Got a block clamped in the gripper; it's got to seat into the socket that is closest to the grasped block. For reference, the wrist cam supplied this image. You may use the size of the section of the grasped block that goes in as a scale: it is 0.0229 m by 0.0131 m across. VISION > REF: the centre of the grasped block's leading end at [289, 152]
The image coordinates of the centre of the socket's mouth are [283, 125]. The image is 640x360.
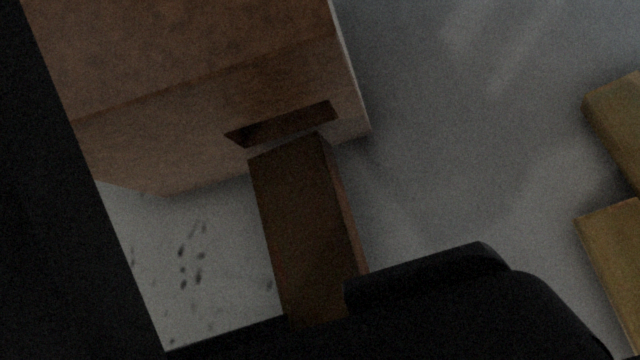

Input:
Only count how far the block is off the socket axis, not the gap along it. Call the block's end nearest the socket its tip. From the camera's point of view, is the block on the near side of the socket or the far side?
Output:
The far side.

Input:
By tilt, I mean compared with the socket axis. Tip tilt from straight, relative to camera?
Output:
12° away from the camera.

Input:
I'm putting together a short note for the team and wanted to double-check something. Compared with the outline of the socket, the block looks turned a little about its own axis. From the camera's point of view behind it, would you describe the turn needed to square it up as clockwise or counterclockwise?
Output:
Clockwise

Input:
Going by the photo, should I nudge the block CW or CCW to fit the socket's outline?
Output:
Nudge it 7° CW.

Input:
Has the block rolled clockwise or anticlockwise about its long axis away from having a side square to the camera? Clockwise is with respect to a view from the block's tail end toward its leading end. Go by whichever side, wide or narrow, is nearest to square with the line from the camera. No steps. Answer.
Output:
Anticlockwise

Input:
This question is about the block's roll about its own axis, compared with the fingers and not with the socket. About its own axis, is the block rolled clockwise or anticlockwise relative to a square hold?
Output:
Anticlockwise

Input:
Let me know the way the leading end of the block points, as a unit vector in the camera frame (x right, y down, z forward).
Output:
[-0.26, -0.88, 0.39]

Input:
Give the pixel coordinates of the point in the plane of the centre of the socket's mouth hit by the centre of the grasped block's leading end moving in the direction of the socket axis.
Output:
[286, 139]
